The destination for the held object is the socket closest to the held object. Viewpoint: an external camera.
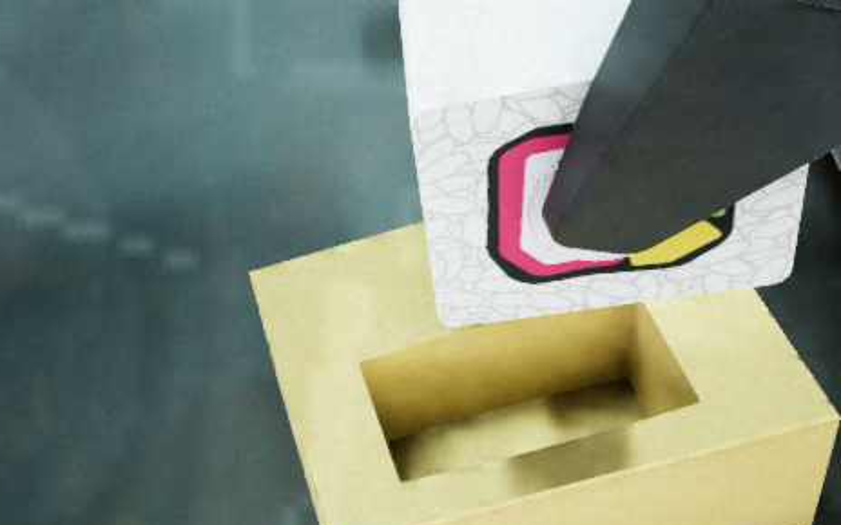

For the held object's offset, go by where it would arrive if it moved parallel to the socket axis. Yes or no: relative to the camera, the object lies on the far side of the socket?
Yes
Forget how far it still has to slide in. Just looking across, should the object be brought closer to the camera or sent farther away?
closer
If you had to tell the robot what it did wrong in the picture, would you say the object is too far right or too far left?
I'd say it's too far right.
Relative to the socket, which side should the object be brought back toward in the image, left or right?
Left
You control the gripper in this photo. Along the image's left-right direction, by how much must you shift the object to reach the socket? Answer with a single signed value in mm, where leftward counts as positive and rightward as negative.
+8.7 mm
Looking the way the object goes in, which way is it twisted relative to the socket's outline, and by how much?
Clockwise, 12°
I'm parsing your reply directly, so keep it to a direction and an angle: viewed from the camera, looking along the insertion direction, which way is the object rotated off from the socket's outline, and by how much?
clockwise 12°
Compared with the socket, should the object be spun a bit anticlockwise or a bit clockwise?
anticlockwise
